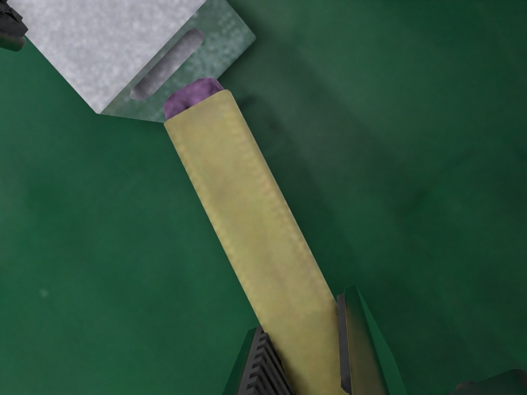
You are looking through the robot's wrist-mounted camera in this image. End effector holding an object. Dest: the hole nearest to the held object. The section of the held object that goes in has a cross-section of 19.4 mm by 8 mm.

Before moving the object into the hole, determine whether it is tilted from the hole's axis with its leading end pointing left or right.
right
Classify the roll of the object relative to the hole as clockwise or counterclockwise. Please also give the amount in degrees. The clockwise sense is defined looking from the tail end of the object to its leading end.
2° clockwise
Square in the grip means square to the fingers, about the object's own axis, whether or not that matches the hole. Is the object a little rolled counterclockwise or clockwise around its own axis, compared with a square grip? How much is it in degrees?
3° clockwise
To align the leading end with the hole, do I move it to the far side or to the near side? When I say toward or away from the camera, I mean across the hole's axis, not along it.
near side
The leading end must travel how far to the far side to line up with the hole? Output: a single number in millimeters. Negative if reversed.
-1.7
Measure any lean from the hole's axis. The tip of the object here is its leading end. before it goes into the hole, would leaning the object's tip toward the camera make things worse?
no
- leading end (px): [187, 88]
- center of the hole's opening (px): [167, 65]
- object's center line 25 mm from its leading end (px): [229, 173]
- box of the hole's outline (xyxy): [129, 28, 204, 100]
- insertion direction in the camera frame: [-0.68, -0.74, 0.04]
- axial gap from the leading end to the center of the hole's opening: 7.3 mm
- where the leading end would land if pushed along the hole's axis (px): [168, 68]
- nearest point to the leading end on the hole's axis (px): [186, 86]
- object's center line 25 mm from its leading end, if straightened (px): [251, 157]
